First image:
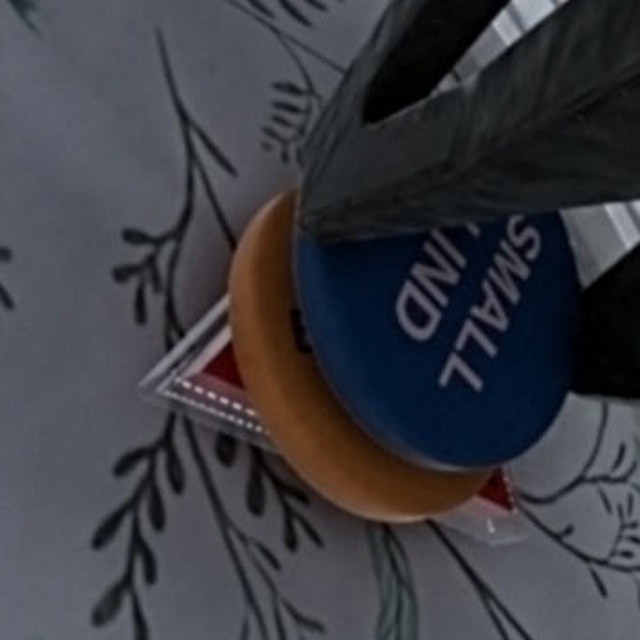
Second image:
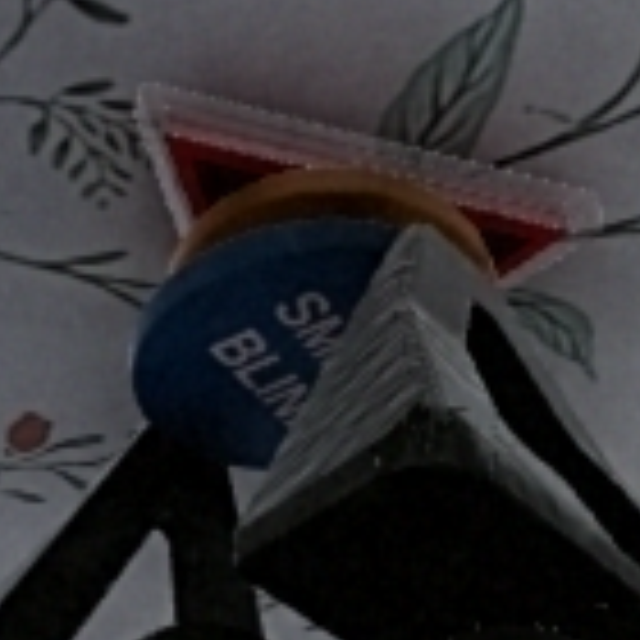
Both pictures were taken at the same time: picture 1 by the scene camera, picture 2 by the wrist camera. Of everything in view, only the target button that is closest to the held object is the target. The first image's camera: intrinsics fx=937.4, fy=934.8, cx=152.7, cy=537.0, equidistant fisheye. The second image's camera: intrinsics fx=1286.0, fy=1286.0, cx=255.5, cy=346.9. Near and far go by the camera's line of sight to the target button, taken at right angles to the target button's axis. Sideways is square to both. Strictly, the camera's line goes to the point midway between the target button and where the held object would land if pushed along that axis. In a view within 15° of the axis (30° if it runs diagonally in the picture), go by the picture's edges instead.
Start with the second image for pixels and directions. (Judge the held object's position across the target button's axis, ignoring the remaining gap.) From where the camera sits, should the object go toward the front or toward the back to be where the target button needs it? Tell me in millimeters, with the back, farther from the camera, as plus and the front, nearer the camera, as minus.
+4.0 mm
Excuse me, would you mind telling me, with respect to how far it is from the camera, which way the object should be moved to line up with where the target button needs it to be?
Farther from the camera
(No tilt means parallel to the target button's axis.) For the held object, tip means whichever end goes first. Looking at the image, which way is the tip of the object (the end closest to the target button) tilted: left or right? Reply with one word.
left
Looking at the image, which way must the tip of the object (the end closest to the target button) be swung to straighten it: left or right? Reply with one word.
right
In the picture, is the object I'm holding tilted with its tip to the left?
Yes
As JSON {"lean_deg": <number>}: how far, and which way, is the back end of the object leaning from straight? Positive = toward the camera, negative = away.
{"lean_deg": -8}
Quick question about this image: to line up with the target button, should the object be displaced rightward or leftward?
It should be displaced rightward.
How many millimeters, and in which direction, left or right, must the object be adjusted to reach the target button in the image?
3.7 mm, right
